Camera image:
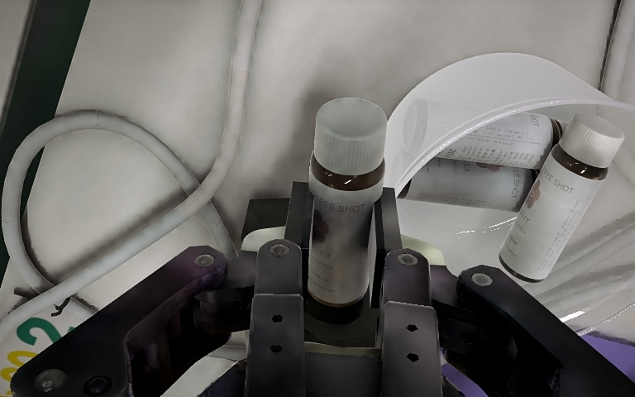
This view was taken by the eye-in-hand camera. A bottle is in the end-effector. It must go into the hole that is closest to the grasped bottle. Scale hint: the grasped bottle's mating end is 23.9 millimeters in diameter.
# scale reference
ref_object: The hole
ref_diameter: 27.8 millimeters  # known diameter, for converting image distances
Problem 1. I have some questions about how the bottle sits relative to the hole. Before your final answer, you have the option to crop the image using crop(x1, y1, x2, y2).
crop(160, 37, 520, 397)
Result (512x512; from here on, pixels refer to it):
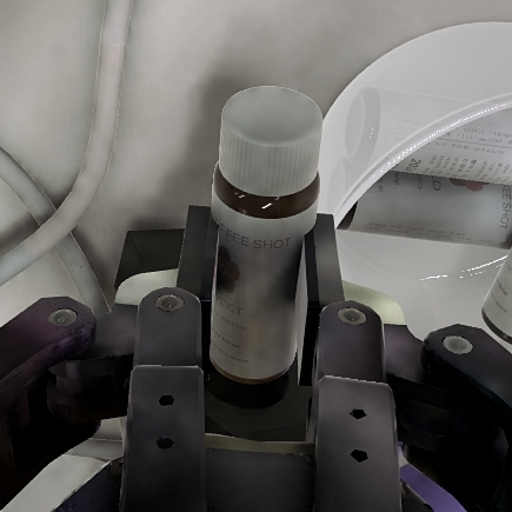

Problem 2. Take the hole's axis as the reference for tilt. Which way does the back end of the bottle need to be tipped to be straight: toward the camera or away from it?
The back end needs to be tipped away from the camera.

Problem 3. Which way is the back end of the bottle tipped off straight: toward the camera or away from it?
The back end is tipped toward the camera.

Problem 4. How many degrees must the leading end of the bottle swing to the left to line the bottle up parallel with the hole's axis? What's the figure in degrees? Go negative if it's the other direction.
9

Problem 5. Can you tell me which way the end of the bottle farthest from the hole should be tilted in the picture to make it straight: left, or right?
Right

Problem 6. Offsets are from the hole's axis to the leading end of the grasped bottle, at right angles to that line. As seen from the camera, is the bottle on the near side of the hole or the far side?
near

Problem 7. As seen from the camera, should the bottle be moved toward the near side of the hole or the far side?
far

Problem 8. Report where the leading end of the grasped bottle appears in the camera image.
(250, 351)

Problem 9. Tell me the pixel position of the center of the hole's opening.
(241, 371)

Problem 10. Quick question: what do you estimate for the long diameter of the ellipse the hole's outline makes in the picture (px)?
100

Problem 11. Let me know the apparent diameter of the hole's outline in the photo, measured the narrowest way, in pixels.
67

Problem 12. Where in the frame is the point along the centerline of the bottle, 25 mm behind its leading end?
(256, 287)

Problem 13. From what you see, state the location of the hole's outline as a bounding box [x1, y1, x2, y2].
[193, 336, 289, 408]

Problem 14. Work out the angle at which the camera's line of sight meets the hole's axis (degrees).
48

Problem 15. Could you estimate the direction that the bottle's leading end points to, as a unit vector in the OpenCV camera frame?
[-0.04, 0.73, 0.69]

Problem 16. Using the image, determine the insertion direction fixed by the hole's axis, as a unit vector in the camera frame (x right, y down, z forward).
[-0.25, 0.80, 0.55]

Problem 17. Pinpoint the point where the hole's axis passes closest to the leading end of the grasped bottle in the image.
(252, 340)

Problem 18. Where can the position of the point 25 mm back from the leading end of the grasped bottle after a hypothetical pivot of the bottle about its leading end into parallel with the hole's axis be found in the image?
(277, 279)
